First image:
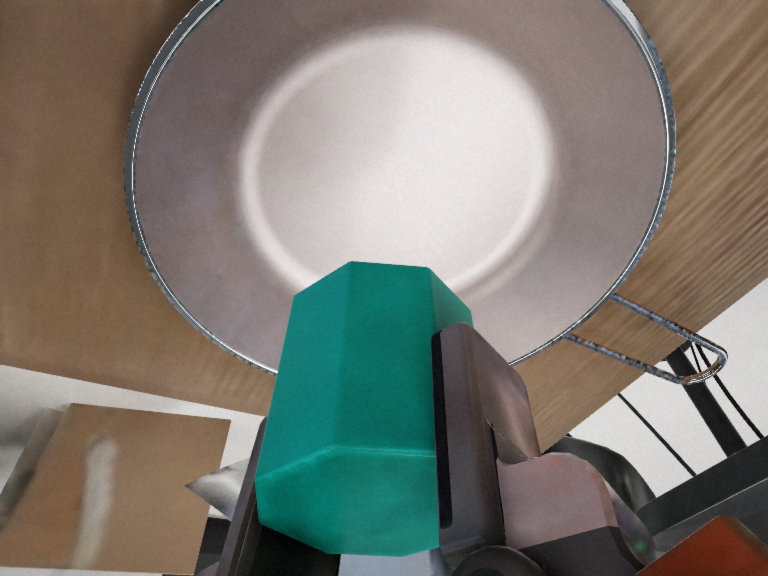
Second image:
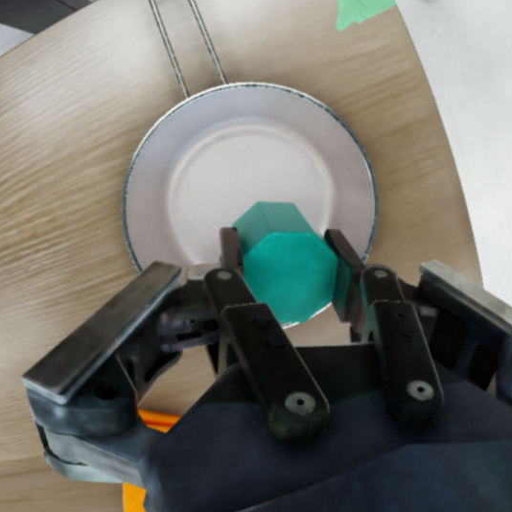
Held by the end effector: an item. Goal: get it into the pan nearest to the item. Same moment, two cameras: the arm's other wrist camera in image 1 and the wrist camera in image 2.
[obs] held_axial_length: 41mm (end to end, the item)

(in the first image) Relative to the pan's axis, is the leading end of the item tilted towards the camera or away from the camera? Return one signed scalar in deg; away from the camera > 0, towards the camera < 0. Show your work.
If it were straight, the item would be seen about 47° from end-on
It's seen about 46° from end-on
Its tail end leans 47 - 46 = 1° towards the camera, so its leading end points away from the camera
Answer: 1
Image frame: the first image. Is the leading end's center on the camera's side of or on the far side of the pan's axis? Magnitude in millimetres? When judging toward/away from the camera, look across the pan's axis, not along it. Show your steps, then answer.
The first image: leading end at (379, 327), pan at (404, 239)
The second image: leading end at (272, 240), pan at (252, 217)
Let g be the gap along the axis, d the offset away from the first image's camera, and s the offset to the right in the first image
s ≈ -8.7 mm
In the first image it looks 18.2 mm out along the axis: 0.6 g + 0.8 d + 0.04 s = 18.2
In the second image it looks 12.2 mm out along the axis: 0.25 g - 0.68 d - 0.69 s = 12.2
Solving: g = 28.9 mm, d = 1.5 mm
Answer: 1.5 mm to the far side
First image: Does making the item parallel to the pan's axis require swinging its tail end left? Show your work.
Leading end at (379, 327)
30 mm back along its center line: (377, 451)
If it were straight, that would be at (391, 451)
The difference has a component of 13.5 px left
At about 5.67 px/mm, that's 13.5 / 5.67 = 2.4 mm
Its tail end leans asin(2.4 / 30) = 5° that way, so its leading end points right
Answer: no
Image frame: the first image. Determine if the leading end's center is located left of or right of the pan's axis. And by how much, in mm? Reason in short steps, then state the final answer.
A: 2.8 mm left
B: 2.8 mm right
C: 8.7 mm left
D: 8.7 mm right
Leading end at (379, 327), pan at (404, 239)
Gap along the axis ≈ 28.9 mm
Pushed straight in, it lands at (372, 247)
Its miss has a component of 32.8 px left
Scale that way ≈ 3.79 px/mm
Offset = 32.8 / 3.79 = 8.7 mm
Answer: C
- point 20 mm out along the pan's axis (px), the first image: (413, 290)
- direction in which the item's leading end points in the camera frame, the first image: [0.01, -0.66, 0.75]
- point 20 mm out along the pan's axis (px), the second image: (254, 227)
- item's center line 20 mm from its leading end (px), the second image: (279, 257)
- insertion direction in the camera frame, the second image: [0.07, -0.20, 0.98]
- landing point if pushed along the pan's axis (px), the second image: (267, 223)
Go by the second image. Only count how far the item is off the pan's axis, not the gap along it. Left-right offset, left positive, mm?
-6.8 mm
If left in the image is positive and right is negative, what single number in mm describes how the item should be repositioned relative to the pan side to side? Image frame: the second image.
+6.8 mm
